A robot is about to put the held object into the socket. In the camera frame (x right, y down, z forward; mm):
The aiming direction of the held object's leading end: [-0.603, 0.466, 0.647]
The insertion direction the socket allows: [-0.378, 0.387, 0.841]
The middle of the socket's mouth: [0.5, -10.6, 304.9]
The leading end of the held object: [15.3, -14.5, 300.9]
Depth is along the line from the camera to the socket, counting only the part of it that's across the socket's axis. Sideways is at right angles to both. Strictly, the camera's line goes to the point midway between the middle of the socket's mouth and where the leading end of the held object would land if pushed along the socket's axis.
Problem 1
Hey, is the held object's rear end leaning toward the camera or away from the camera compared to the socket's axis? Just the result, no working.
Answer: Away
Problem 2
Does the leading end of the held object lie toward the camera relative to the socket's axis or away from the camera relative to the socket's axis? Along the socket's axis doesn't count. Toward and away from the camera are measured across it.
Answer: Away
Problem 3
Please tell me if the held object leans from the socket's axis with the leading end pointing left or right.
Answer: Left
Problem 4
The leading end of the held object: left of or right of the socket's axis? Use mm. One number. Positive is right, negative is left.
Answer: 8.0
